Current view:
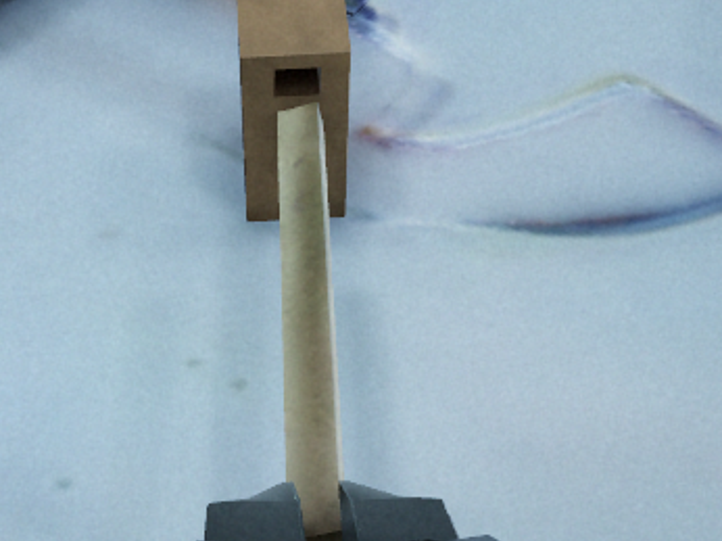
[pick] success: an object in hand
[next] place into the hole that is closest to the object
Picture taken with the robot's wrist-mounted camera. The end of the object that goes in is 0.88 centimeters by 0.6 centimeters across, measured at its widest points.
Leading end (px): [300, 118]
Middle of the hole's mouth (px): [297, 82]
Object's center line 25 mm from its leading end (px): [303, 194]
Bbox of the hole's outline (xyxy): [273, 67, 321, 97]
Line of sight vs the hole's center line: 40°
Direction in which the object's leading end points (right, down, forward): [0.02, -0.72, 0.69]
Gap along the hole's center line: 14.4 mm
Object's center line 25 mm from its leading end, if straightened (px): [307, 202]
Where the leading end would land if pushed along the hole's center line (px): [296, 73]
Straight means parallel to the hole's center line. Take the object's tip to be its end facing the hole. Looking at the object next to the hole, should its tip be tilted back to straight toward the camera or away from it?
Its tip should be tilted back toward the camera.
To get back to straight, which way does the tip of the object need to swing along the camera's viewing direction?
Toward the camera
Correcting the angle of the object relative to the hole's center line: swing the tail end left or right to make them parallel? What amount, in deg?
Right, 1°
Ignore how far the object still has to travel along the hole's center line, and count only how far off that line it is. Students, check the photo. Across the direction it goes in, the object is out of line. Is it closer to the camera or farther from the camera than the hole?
Closer
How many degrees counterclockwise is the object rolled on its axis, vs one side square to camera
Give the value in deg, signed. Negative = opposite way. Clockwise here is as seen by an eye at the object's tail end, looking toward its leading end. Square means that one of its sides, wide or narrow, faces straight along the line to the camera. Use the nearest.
13
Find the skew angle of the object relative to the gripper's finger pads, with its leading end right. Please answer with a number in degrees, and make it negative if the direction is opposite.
1
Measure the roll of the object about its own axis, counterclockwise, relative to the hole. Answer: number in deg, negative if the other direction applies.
15
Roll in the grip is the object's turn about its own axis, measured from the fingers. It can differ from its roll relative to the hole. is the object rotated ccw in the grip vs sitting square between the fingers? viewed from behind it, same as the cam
yes
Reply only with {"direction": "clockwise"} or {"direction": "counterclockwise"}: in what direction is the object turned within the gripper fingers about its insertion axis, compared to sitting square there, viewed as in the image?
{"direction": "counterclockwise"}
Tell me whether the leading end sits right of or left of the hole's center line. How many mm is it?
Left, 0.1 mm
